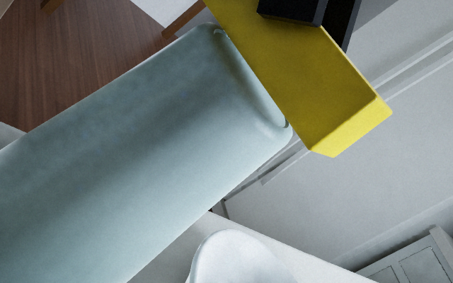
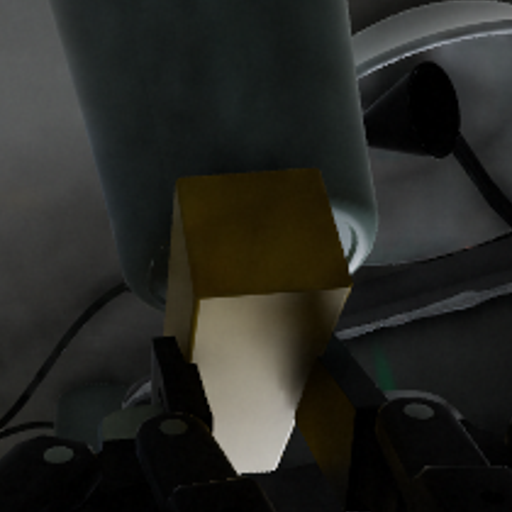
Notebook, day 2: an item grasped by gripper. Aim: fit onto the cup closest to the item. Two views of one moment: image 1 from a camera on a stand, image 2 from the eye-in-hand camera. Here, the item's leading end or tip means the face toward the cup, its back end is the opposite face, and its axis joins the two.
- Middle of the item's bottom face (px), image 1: [260, 69]
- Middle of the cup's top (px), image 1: [250, 79]
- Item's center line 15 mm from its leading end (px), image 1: [290, 42]
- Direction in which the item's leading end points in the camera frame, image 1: [-0.72, 0.61, 0.32]
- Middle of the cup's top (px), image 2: [249, 263]
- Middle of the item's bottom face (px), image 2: [224, 296]
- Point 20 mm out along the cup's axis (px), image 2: [265, 341]
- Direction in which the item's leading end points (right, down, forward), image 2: [-0.08, -0.85, 0.52]
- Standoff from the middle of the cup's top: 6.8 mm
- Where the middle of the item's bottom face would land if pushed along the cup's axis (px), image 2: [219, 270]
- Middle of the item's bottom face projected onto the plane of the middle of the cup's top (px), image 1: [246, 80]

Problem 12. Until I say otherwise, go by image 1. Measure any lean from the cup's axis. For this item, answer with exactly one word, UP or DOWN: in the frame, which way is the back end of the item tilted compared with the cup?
UP

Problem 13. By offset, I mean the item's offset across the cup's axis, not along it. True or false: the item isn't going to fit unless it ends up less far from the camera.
False

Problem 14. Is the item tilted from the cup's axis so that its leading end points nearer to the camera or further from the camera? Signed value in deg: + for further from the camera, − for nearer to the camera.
-2

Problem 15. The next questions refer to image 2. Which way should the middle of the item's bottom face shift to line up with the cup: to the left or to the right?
Right
